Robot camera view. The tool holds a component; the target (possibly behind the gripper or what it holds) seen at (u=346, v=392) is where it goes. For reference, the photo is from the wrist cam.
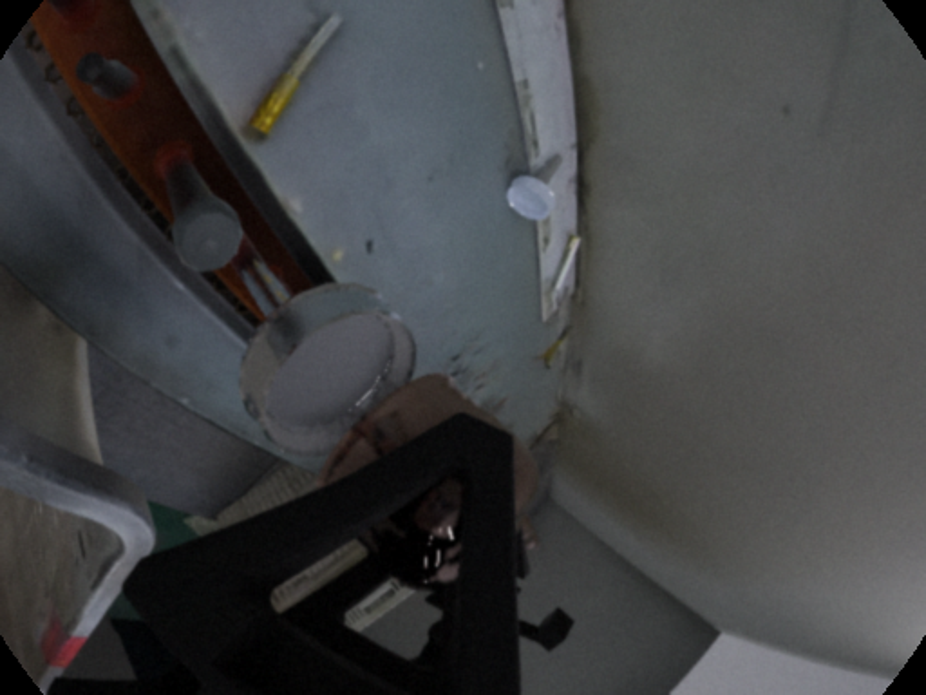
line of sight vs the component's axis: 69 deg
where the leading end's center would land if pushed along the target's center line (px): (367, 419)
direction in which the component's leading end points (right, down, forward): [-0.72, -0.58, 0.39]
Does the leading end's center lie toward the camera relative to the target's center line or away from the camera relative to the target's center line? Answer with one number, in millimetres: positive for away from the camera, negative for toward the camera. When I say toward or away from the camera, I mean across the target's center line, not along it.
+17.6
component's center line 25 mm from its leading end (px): (450, 504)
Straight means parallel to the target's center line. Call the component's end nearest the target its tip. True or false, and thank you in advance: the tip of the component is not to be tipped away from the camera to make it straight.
False
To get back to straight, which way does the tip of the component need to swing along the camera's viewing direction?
Away from the camera
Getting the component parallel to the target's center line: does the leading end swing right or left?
right
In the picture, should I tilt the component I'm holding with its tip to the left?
No
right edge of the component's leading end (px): (455, 384)
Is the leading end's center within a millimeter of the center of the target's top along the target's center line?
no
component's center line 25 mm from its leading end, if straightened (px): (446, 504)
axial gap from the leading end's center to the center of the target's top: 12.7 mm
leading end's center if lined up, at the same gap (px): (371, 421)
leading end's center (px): (391, 445)
